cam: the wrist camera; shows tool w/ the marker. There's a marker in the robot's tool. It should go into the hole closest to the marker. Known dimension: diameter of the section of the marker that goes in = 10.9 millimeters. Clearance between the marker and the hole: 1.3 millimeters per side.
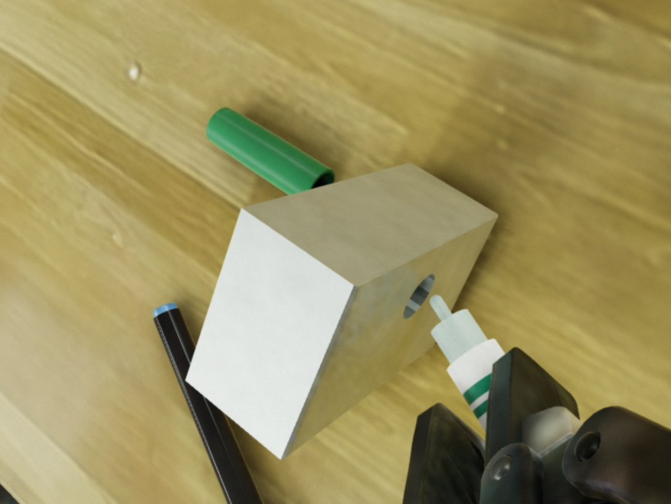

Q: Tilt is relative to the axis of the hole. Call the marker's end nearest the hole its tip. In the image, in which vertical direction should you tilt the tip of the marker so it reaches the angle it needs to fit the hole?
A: Down
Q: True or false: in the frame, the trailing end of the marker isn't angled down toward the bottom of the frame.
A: False
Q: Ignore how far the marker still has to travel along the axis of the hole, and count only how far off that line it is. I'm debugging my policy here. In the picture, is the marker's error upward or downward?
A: Upward
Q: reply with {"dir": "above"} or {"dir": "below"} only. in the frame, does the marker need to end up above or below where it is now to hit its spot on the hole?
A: {"dir": "below"}
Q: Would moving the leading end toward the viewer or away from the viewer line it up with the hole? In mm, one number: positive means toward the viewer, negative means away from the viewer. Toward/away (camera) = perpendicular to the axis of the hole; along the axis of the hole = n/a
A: 0.1
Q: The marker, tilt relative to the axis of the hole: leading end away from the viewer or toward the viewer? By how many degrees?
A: 1° away
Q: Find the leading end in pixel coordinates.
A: (432, 295)
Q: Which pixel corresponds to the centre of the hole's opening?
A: (419, 296)
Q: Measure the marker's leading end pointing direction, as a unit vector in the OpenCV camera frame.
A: [-0.50, -0.78, 0.36]
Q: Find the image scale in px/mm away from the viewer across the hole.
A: 1.0
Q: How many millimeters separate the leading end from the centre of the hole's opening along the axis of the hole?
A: 2.8 mm
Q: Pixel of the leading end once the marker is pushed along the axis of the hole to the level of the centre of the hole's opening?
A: (423, 290)
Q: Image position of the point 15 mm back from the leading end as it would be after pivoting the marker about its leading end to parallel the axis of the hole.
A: (481, 328)
